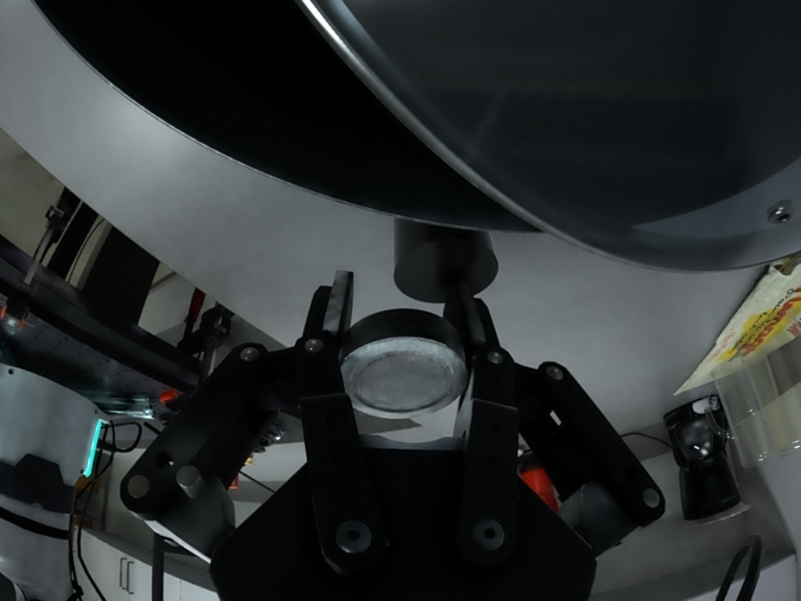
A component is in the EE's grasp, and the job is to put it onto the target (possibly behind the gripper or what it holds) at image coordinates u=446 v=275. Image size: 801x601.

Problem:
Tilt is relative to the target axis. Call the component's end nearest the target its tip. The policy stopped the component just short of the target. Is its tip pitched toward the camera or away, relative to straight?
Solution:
Its tip is pitched away from the camera.

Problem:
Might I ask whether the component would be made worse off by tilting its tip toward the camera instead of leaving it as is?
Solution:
No

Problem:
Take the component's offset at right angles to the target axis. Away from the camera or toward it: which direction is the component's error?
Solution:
Toward the camera.

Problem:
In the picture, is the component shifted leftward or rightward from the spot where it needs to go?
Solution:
It's shifted leftward.
